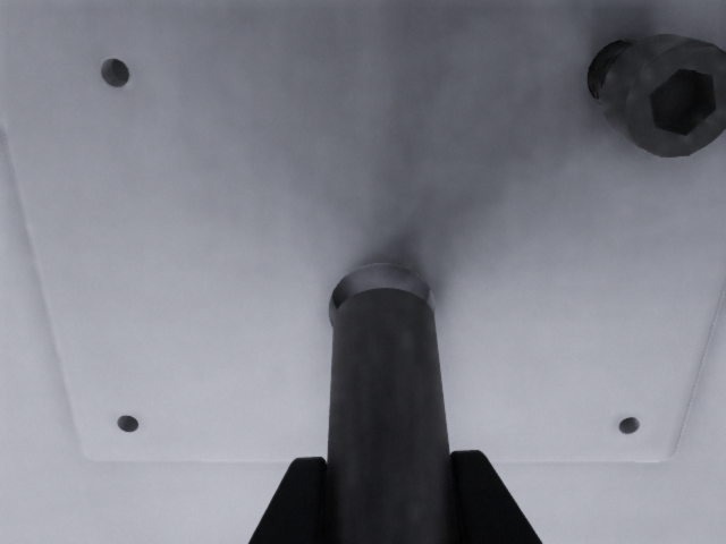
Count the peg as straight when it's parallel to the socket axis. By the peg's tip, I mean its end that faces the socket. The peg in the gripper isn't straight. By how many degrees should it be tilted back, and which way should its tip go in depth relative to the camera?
17°, tip away from the camera
